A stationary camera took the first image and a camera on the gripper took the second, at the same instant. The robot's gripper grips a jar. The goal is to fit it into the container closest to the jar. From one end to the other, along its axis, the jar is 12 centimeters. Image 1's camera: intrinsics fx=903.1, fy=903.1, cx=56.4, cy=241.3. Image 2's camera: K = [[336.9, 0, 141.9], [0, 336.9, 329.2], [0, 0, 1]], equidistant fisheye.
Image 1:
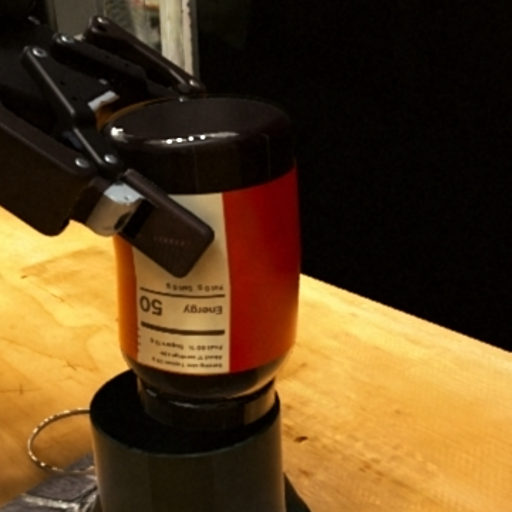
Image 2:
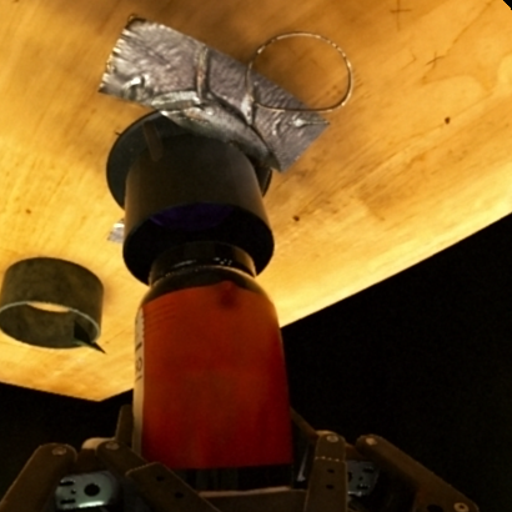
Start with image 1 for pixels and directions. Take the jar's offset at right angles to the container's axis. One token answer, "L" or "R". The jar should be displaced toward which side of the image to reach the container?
L
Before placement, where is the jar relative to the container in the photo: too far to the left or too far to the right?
It's too far to the right.
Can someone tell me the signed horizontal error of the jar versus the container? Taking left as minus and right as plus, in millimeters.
+10 mm
